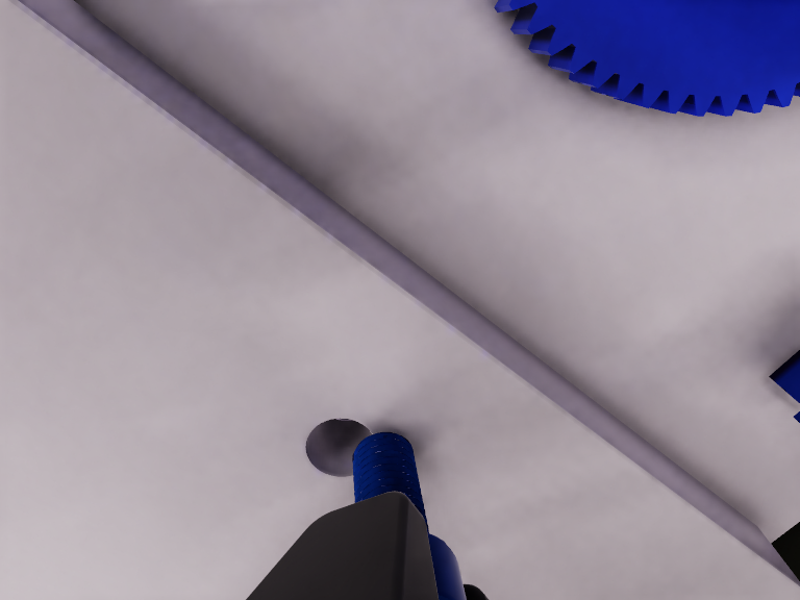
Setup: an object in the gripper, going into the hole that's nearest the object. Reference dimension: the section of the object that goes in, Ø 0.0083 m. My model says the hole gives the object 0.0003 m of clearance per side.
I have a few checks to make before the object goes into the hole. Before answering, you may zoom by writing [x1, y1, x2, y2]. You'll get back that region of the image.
[280, 330, 510, 560]
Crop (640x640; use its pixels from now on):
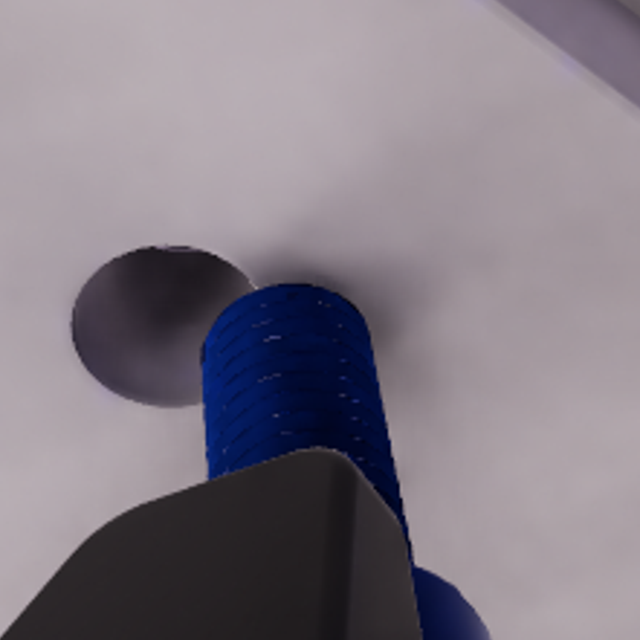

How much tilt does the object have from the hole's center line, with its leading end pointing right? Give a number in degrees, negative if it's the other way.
-4

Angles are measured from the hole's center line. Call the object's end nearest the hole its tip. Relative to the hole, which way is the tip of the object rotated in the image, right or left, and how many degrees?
Left, 4 degrees

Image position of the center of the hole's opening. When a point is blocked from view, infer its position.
(169, 330)

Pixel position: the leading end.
(286, 347)

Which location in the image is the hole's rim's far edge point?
(167, 408)

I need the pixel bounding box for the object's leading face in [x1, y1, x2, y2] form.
[200, 274, 370, 417]

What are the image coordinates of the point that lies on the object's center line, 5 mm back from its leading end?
(293, 415)

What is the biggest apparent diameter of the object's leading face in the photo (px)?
170 px

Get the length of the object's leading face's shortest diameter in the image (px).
141 px

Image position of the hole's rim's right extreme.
(265, 333)

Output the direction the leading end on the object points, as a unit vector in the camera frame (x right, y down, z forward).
[-0.09, -0.39, 0.92]

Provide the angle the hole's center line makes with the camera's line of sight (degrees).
37 deg

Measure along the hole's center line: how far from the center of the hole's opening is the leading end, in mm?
1 mm

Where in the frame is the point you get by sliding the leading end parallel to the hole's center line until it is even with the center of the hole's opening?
(285, 331)

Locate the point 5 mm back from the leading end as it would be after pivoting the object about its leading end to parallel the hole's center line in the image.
(286, 416)
